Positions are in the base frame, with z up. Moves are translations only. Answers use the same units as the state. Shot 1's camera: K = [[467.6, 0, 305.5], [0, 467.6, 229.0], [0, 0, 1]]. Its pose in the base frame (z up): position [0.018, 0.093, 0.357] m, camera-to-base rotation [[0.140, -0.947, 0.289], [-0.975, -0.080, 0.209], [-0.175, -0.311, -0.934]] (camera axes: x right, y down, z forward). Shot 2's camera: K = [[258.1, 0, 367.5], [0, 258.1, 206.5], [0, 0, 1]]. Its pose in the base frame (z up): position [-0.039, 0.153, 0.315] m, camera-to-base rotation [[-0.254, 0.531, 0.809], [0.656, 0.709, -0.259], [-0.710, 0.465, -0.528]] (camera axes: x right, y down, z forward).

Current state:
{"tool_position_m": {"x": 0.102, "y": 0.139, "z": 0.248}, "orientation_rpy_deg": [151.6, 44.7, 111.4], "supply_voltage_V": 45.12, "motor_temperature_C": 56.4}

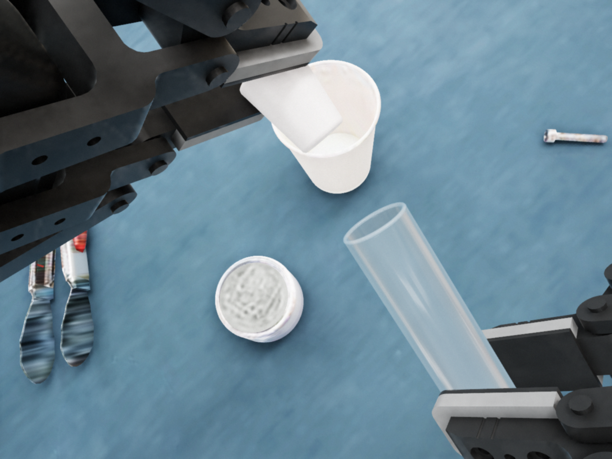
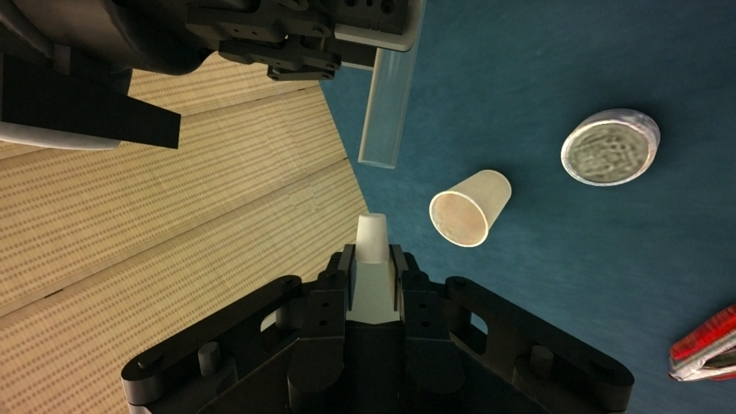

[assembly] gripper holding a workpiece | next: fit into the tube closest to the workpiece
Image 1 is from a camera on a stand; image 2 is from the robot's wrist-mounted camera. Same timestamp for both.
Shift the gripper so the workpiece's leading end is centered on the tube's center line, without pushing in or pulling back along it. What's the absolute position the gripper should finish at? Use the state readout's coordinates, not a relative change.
{"x": 0.099, "y": 0.138, "z": 0.253}

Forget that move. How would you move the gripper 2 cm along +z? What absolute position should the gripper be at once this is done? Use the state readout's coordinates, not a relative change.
{"x": 0.102, "y": 0.139, "z": 0.268}
